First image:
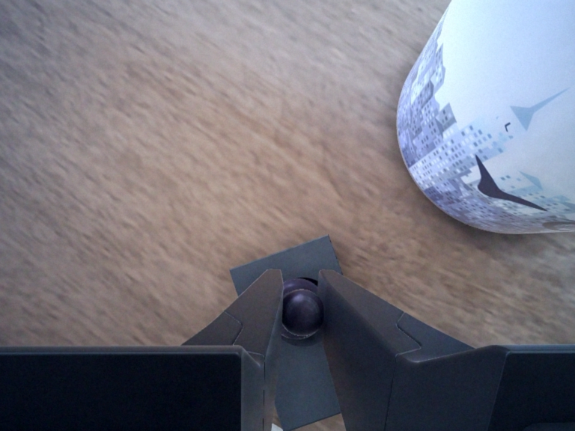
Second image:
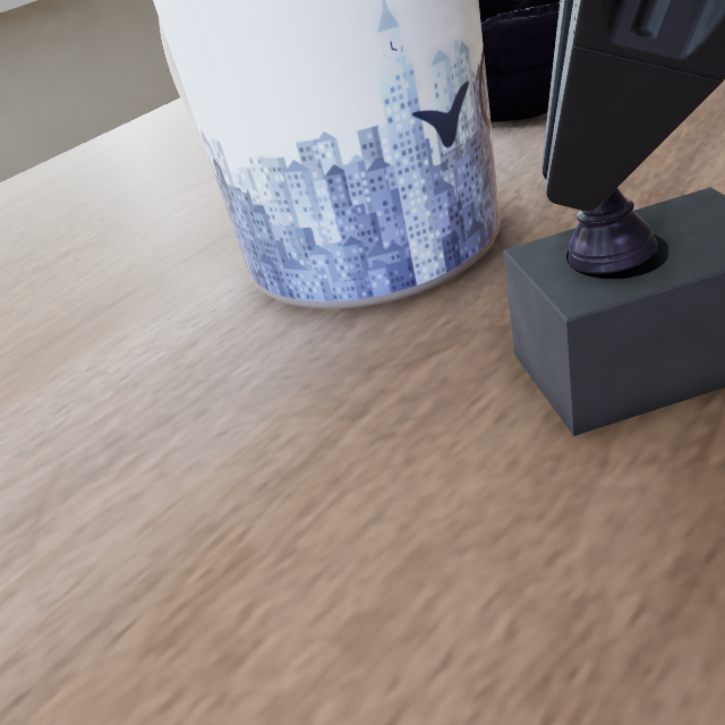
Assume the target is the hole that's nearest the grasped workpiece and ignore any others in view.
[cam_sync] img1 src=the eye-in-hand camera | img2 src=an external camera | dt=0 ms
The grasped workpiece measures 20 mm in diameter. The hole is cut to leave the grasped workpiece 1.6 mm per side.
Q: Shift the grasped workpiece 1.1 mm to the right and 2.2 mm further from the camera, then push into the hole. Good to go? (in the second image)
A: No. Tilt the grasped workpiece's back end 7 deg to the right and 3 deg nearer to the camera, pivoting on its leading end. Then make that move, and push it straight in.
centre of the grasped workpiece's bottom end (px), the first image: (296, 308)
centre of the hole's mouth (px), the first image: (302, 311)
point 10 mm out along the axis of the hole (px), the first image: (302, 317)
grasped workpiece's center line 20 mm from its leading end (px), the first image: (300, 311)
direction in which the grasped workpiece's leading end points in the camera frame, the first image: [-0.03, 0.20, 0.98]
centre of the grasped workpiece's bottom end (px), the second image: (612, 253)
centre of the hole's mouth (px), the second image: (617, 253)
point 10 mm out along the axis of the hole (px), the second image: (616, 214)
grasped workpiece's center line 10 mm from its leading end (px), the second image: (605, 214)
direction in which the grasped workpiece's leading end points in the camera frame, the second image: [0.31, 0.82, 0.48]
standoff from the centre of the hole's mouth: 1.3 mm
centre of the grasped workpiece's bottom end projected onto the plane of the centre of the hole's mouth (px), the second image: (612, 258)
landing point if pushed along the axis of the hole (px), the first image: (296, 307)

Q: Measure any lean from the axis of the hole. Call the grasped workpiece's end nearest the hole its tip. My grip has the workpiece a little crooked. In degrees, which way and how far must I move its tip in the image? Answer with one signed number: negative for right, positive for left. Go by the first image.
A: -4°
